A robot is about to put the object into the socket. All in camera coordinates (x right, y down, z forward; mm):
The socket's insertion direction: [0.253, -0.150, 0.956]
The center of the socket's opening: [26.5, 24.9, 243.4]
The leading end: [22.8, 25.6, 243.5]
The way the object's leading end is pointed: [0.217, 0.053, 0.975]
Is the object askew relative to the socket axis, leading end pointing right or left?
Left

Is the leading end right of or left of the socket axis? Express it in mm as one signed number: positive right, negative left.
-3.6

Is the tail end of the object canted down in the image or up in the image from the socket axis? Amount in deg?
Up, 11.7°

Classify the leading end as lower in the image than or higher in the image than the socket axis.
Lower
